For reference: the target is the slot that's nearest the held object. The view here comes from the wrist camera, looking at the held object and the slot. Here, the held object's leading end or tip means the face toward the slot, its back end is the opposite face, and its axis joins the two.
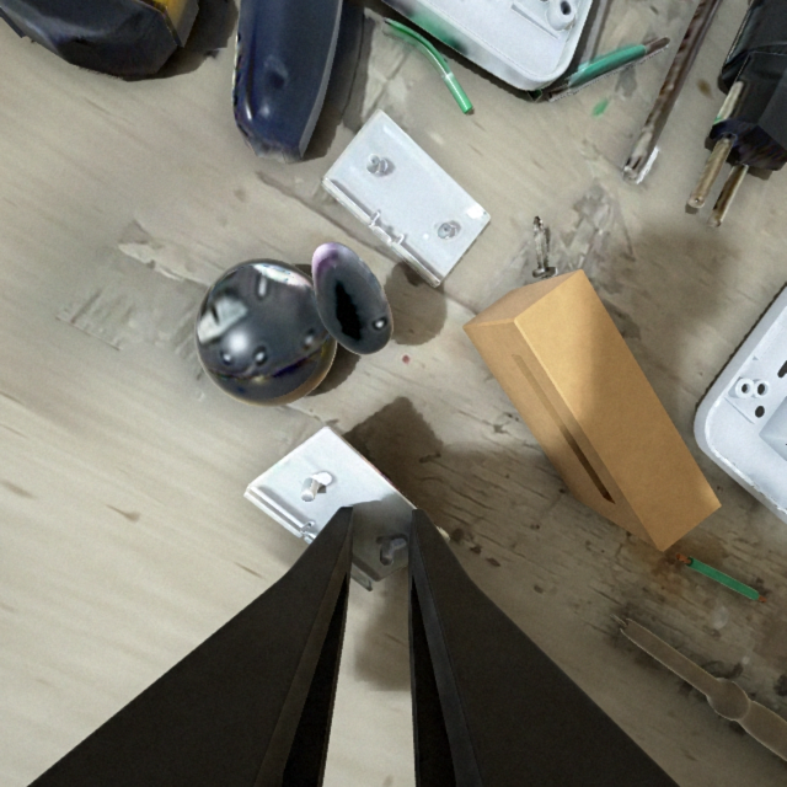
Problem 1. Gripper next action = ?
Swing the held object's back end 4 degrees toward the bottom of the picture and 21 degrees nearer to the camera, pivoting on its leading end. Twist it 12 degrees anticlockwise, as seen from its back end. Move the held object 14 mm toward the bottom of the picture and 11 mm further from the camera. Then push it straight in.

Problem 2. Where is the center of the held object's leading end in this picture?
(394, 486)

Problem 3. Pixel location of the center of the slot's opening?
(564, 430)

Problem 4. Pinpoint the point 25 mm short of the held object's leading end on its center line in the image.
(317, 537)

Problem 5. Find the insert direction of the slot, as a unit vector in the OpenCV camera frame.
[0.81, -0.59, 0.06]

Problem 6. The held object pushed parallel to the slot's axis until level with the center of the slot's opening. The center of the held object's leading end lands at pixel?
(538, 378)

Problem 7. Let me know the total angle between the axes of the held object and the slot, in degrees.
21 degrees
